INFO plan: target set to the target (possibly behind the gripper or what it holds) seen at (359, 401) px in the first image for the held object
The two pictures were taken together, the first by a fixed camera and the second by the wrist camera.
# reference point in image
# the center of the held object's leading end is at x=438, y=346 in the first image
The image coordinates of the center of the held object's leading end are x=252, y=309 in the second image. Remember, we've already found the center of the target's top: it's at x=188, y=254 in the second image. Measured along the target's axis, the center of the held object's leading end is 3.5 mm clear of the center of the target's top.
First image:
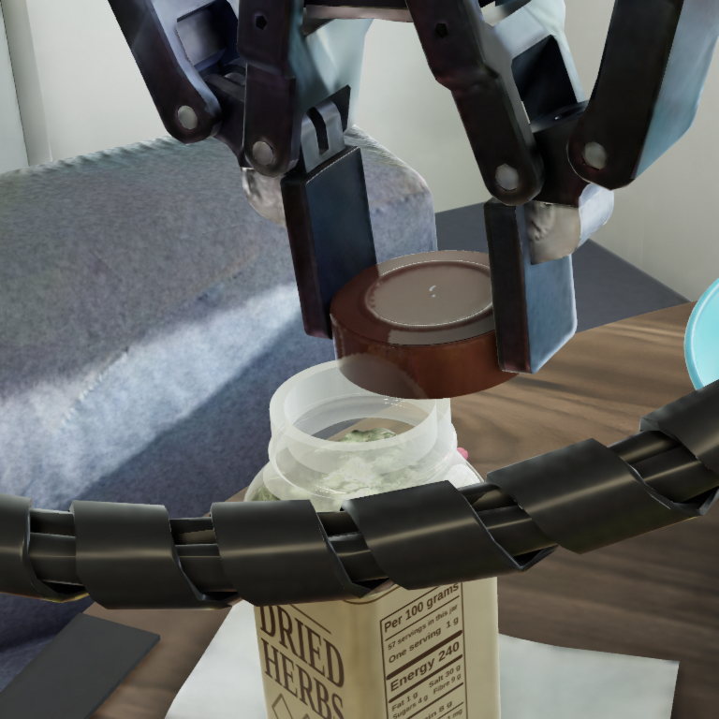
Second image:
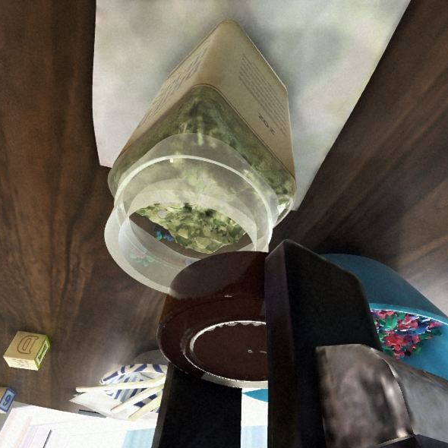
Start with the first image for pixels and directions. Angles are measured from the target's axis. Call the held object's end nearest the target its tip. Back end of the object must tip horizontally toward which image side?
Right
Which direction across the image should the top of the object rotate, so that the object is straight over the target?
Right
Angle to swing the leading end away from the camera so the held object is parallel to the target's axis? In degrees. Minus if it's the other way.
0
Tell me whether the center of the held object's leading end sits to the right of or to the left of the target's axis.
right
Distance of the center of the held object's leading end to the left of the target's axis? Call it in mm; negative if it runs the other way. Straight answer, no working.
-17.2
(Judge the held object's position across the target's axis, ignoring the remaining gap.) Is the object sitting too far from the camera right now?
Yes
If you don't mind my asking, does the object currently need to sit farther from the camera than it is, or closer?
closer
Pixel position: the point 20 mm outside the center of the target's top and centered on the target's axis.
x=353, y=316
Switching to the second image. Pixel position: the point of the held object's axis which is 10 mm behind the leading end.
x=250, y=343
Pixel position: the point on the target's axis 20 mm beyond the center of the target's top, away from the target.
x=169, y=332
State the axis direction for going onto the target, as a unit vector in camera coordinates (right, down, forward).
[0.04, -0.72, 0.69]
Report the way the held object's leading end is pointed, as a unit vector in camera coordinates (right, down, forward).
[0.04, -0.69, 0.73]
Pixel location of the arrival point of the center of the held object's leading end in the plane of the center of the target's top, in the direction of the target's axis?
x=252, y=298
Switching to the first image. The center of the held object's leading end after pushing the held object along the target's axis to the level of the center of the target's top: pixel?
x=439, y=360
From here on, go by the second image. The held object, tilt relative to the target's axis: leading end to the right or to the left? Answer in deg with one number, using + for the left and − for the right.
-1
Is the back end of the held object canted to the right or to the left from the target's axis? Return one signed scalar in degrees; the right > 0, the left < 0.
-1
